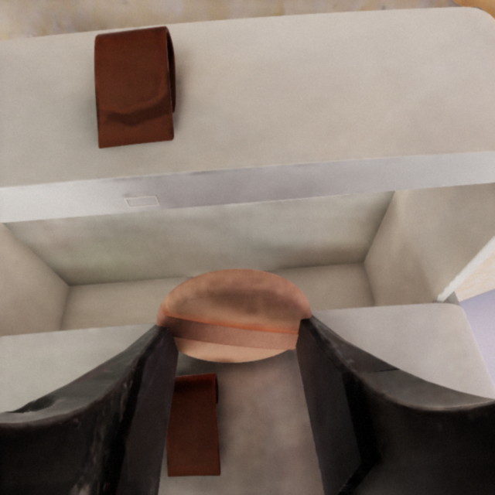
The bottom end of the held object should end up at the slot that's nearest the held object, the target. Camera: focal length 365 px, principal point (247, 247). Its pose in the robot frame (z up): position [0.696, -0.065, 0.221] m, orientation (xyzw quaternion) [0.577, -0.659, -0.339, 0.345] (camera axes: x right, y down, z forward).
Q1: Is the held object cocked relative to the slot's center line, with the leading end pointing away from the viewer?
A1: yes

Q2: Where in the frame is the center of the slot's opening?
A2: (178, 278)

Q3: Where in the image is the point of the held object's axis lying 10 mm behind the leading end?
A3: (236, 334)

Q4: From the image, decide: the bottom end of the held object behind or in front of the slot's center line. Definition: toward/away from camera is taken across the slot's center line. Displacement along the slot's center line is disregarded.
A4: behind

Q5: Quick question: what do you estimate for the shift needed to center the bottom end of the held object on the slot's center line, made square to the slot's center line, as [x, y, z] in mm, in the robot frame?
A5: [10.2, 20.4, 0.0]

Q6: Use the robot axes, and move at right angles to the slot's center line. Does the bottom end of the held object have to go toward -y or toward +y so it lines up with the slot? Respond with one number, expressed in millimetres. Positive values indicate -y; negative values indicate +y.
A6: -20.4

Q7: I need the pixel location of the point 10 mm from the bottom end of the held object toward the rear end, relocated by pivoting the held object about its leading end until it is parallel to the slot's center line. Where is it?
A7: (236, 336)

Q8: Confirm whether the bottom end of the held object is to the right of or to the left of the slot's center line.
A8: right

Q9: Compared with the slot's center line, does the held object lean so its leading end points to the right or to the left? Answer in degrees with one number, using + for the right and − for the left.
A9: 1

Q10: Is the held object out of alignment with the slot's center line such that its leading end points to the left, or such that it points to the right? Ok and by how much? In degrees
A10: right, 1°

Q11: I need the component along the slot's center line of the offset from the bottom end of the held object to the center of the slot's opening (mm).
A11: 11.8 mm

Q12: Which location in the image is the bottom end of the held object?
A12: (235, 311)

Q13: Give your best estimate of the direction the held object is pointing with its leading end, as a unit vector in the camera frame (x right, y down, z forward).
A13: [-0.05, -0.75, 0.66]

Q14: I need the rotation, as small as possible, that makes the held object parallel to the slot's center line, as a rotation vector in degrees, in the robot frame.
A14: [0, -9, 0]

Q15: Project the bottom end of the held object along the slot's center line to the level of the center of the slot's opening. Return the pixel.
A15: (234, 284)

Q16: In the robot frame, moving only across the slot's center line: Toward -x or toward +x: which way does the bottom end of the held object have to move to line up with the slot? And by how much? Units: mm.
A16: +x, 10.2 mm

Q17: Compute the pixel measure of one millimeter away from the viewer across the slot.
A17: 1.2

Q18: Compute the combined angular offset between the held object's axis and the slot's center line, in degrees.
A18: 9°
